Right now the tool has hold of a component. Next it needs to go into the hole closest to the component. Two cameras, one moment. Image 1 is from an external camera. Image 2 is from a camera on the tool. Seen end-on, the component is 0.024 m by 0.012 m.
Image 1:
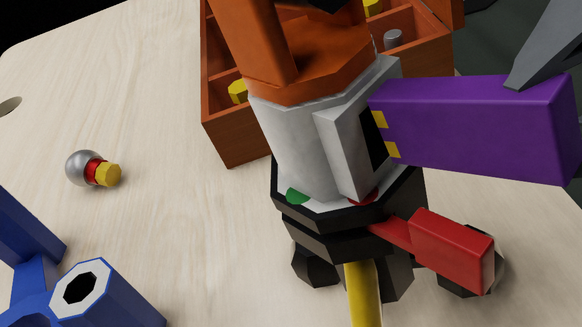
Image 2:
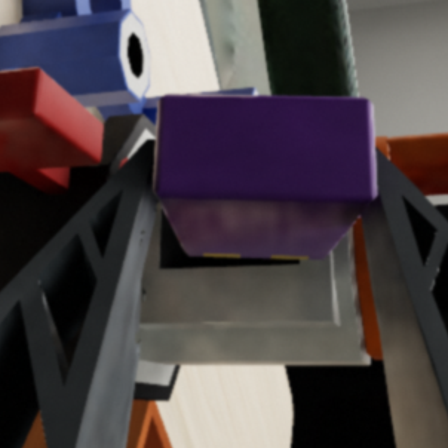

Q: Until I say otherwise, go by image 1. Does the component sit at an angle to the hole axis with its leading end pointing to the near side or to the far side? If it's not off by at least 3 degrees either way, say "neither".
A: Far side
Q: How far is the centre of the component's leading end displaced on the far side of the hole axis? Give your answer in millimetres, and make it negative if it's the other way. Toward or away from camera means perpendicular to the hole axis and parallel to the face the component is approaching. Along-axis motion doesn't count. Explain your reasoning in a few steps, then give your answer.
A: Image 1: leading end at (389, 122), hole at (379, 133)
Image 2: leading end at (255, 222), hole at (227, 229)
Let g be the gap along the axis, d the offset away from image 1's camera, and s the offset downward in image 1
s ≈ -4.2 mm
In image 1 it looks 1.7 mm out along the axis: 0.85 g + 0.53 d + 0.01 s = 1.7
In image 2 it looks -3.9 mm across the axis (down is positive): 0.99 d - 0.12 s = -3.9
Solving: g = 4.8 mm, d = -4.4 mm
Answer: -4.4
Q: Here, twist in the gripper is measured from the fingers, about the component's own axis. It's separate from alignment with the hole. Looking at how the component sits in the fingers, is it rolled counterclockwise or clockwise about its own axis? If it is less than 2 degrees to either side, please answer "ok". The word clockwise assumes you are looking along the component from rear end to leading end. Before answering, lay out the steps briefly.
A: Across its leading end, its midline runs from (375, 88) to (401, 152)
Square in the fingers, that would run from (375, 88) to (401, 152)
So it's rolled about 0°
Answer: ok
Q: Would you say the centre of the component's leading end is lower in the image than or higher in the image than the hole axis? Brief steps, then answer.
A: Leading end at (389, 122), hole at (379, 133)
Gap along the axis ≈ 4.8 mm
Pushed straight in, it lands at (376, 118)
Its miss has a component of 13.5 px toward the top of the picture
Scale that way ≈ 3.23 px/mm
Offset = 13.5 / 3.23 = 4.2 mm
Answer: Higher
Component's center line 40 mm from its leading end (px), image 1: (527, 129)
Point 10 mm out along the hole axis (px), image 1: (406, 142)
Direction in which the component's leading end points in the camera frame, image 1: [-0.63, -0.12, 0.76]
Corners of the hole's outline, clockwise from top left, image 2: (161, 196), (297, 187), (300, 265), (158, 269)
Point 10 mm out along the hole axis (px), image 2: (212, 215)
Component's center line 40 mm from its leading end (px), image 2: (262, 165)
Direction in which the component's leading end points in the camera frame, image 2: [0.05, 0.34, 0.94]
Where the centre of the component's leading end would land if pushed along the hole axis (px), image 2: (261, 228)
